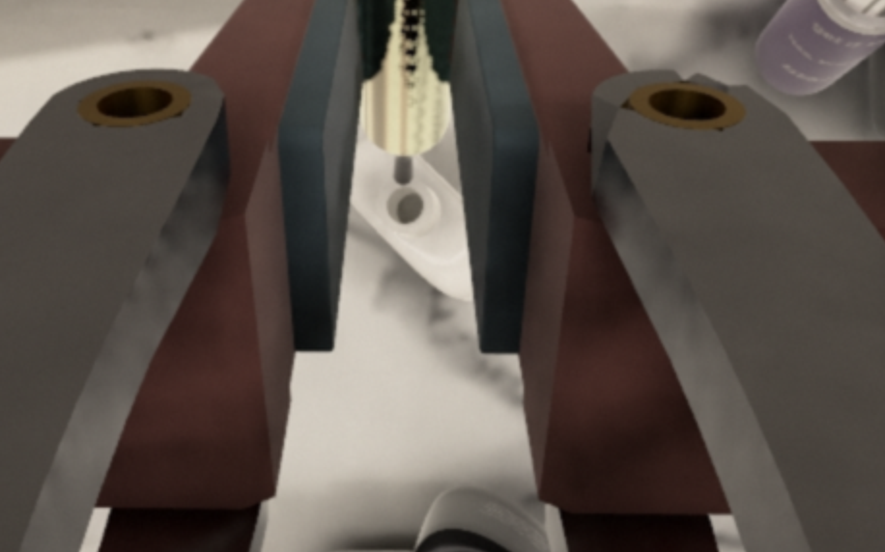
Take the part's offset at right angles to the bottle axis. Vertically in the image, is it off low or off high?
High
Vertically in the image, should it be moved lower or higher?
Lower
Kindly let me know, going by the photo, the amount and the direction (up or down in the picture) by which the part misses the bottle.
Up, 5.9 mm
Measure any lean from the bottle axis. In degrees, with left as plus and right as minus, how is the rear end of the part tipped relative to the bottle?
-11°
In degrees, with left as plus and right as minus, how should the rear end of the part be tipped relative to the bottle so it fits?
+11°
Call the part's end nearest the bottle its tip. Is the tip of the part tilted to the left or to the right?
The tip is tilted to the left.
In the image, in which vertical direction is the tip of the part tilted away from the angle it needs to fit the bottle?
Down
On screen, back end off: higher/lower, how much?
Higher, 9°
